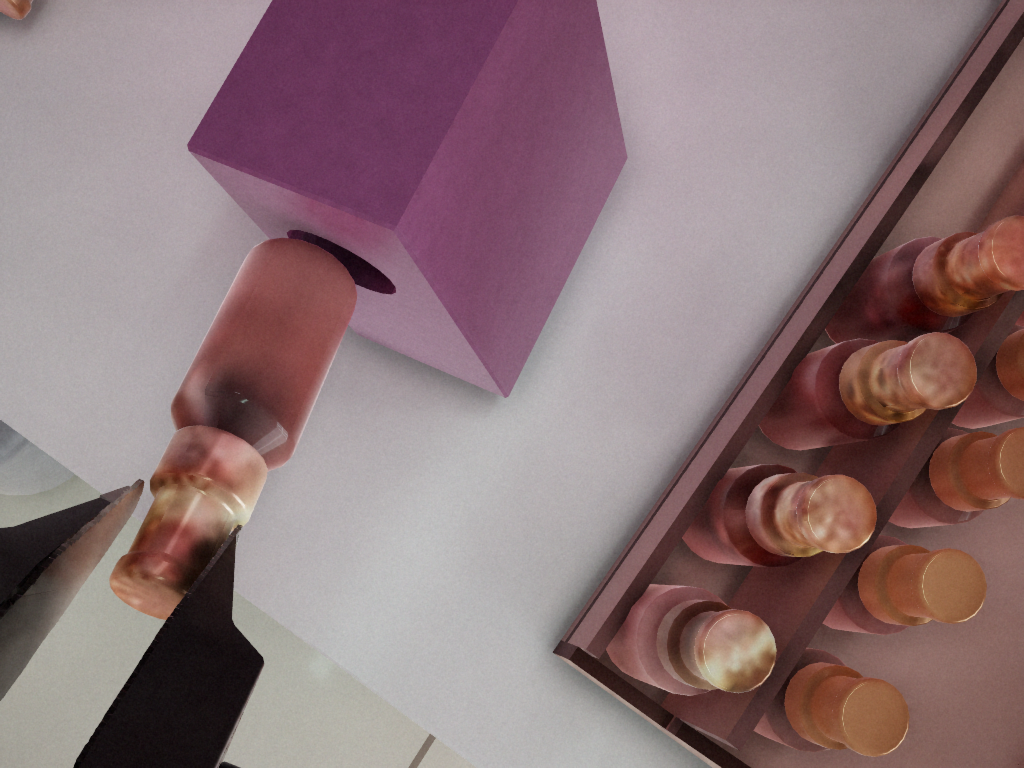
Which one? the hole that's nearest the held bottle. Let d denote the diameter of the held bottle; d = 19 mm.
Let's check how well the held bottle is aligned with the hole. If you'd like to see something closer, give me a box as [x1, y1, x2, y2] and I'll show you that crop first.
[20, 0, 590, 570]
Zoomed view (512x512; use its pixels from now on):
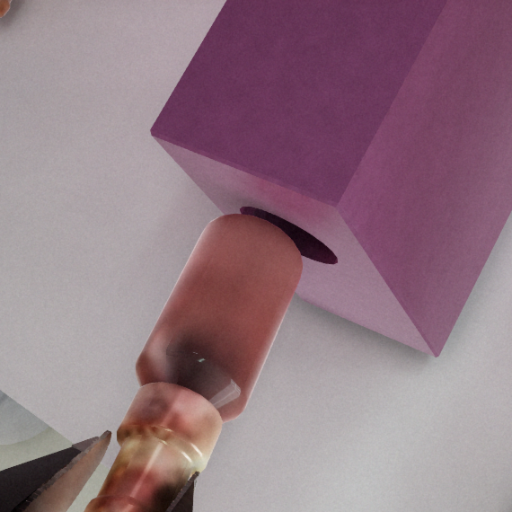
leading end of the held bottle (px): (255, 246)
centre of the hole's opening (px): (289, 236)
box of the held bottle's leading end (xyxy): [206, 209, 305, 281]
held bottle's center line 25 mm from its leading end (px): (204, 356)
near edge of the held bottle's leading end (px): (269, 217)
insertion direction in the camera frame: [0.44, -0.88, 0.20]
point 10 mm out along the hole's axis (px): (263, 283)
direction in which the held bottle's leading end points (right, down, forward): [0.23, -0.77, 0.59]
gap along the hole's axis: 5 mm
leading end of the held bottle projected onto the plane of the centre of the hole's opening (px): (269, 222)

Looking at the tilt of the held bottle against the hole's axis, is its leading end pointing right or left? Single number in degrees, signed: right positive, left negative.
-3

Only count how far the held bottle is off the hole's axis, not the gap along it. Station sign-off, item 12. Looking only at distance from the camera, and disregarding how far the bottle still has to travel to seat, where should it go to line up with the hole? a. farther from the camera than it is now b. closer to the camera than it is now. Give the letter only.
a

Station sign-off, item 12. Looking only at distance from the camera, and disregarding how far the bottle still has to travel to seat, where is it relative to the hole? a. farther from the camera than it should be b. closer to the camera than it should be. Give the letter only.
b

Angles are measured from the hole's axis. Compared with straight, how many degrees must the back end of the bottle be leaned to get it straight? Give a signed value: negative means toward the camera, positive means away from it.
+26°

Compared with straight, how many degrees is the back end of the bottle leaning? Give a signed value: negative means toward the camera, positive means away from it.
-26°
